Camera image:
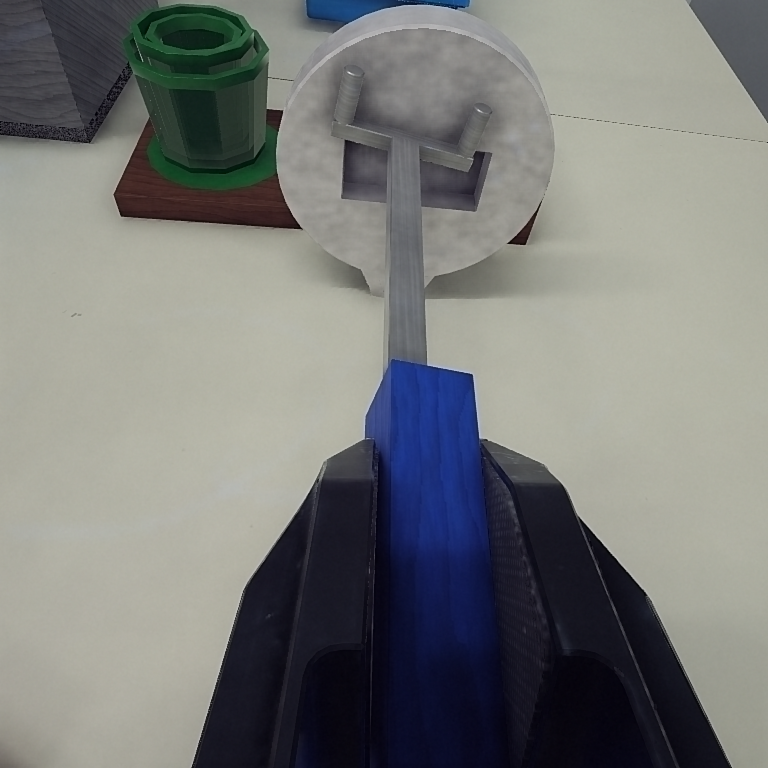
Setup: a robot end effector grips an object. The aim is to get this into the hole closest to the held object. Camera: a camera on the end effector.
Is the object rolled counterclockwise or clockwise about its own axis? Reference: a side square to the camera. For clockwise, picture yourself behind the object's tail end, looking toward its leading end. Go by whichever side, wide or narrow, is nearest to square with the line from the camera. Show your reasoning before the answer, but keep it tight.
Across its leading end, its midline runs from [338, 95] to [478, 135]
Square to the camera, that would run from [337, 119] to [484, 112]
So it's rolled about 19° clockwise
=> clockwise
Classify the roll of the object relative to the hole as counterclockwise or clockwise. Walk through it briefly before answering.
Across its leading end, its midline runs from [338, 95] to [478, 135]
Matched to the hole, that would run from [336, 107] to [482, 123]
So it's rolled about 10° clockwise
=> clockwise
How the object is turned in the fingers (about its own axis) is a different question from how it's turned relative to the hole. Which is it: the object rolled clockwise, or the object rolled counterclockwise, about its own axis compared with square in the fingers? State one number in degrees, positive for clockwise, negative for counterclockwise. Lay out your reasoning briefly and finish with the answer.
Across its leading end, its midline runs from [338, 95] to [478, 135]
Square in the fingers, that would run from [336, 114] to [483, 117]
So it's rolled about 15° clockwise
=> 15
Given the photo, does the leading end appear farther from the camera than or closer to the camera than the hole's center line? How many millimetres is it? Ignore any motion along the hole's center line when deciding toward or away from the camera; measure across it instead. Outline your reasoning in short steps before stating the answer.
Leading end at [410, 115], hole at [413, 176]
Gap along the axis ≈ 1.8 mm
Pushed straight in, it lands at [410, 112]
Its miss has a component of 63.7 px closer to the camera
Scale that way ≈ 2.84 px/mm
Offset = 63.7 / 2.84 = 22.4 mm
=> 22.4 mm closer
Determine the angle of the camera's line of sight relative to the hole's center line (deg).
33
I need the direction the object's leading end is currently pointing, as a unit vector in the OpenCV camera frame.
[0.02, -0.80, 0.60]
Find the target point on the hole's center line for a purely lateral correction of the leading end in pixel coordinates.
[414, 179]
